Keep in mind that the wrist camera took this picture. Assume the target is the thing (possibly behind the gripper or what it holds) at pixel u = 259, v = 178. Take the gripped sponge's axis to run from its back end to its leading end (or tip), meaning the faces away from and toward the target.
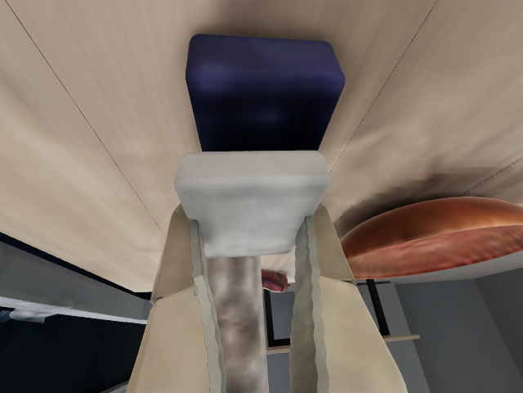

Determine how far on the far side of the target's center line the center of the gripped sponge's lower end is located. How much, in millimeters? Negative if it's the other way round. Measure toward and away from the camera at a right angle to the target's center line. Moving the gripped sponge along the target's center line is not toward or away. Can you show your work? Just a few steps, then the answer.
Leading end at (251, 199), target at (259, 178)
Gap along the axis ≈ 11.3 mm
Pushed straight on, it lands at (250, 183)
Its miss has a component of 4.3 px away from the camera
Scale that way ≈ 0.91 px/mm
Offset = 4.3 / 0.91 = 4.7 mm
Answer: +4.7

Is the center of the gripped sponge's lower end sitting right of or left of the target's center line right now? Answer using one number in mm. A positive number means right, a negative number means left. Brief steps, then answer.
Leading end at (251, 199), target at (259, 178)
Gap along the axis ≈ 11.3 mm
Pushed straight on, it lands at (250, 183)
Its miss has a component of 9.6 px left
Scale that way ≈ 1.66 px/mm
Offset = 9.6 / 1.66 = 5.8 mm
Answer: -5.8

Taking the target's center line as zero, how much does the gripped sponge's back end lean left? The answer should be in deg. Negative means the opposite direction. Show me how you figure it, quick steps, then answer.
Leading end at (251, 199)
20 mm back along its center line: (253, 231)
If it were straight, that would be at (253, 231)
The difference has a component of 0.0 px right
At about 1.83 px/mm, that's 0.0 / 1.83 = 0.0 mm
Its back end leans asin(0.0 / 20) = 0° that way
Answer: 0

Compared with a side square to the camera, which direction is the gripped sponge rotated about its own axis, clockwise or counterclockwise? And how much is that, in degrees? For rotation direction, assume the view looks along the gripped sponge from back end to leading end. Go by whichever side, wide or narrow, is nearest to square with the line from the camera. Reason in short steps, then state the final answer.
Across its leading end, its midline runs from (203, 201) to (297, 198)
Square to the camera, that would run from (203, 203) to (297, 196)
So it's rolled about 4° clockwise
Answer: clockwise, 4 deg

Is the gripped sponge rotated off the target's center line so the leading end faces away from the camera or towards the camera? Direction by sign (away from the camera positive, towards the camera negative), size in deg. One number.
+1
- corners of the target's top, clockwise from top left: (184, 72), (350, 74), (289, 221), (218, 224)
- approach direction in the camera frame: [-0.08, -0.87, 0.49]
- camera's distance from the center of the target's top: 14.3 cm
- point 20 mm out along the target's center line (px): (262, 208)
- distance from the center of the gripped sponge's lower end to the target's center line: 7.5 mm
